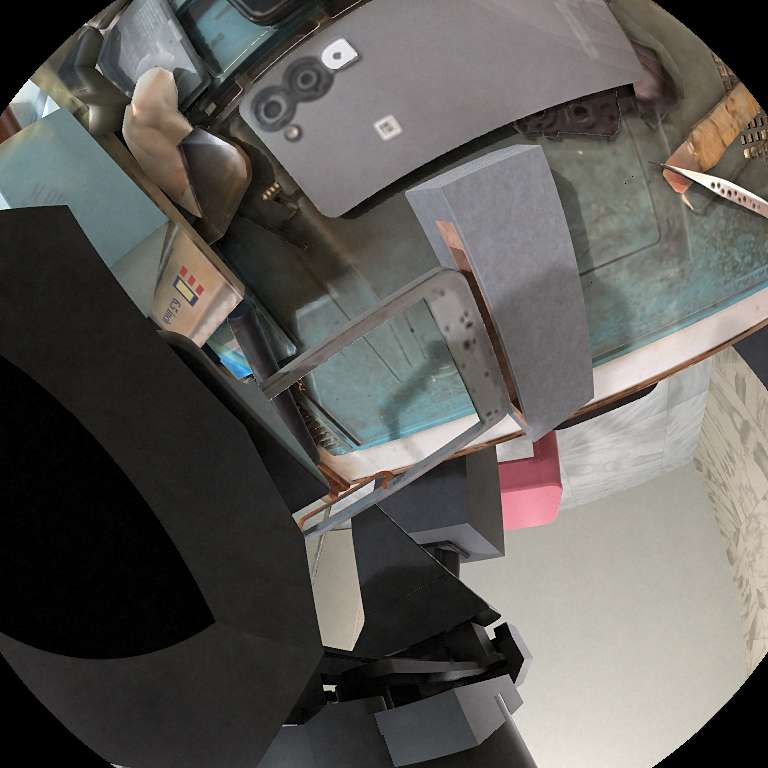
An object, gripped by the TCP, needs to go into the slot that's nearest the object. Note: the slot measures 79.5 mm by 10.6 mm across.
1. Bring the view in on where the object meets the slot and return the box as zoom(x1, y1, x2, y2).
zoom(260, 190, 580, 510)
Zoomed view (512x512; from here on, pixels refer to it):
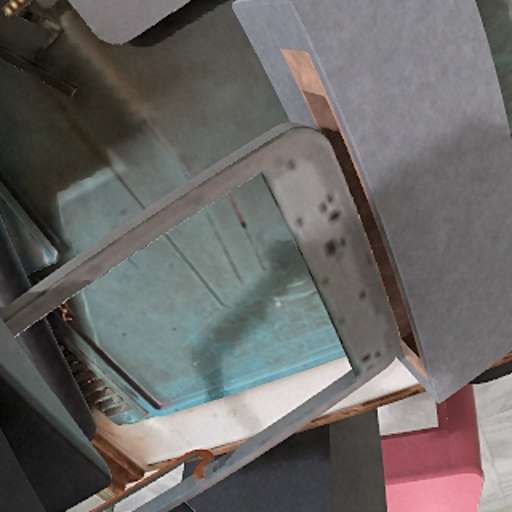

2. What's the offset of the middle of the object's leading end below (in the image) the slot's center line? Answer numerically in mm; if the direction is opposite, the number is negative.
+0.4

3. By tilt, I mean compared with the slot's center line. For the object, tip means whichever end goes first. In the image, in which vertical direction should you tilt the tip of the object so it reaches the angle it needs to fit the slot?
Down

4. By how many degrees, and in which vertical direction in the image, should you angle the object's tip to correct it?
2° down
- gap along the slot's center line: 2.4 mm
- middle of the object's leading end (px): (366, 248)

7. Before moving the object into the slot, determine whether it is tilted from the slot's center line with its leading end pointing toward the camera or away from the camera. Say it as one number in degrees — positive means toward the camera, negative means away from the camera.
-3
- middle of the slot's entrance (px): (374, 242)

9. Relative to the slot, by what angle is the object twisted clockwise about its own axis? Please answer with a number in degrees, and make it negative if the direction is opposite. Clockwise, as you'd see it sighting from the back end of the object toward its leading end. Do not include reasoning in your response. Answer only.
+1
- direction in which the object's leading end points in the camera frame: [0.83, -0.56, -0.02]
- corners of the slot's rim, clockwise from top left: (301, 89), (325, 96), (420, 359), (401, 339)
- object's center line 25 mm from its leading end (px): (281, 307)
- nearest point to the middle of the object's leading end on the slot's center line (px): (366, 247)
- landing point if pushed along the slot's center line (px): (374, 243)
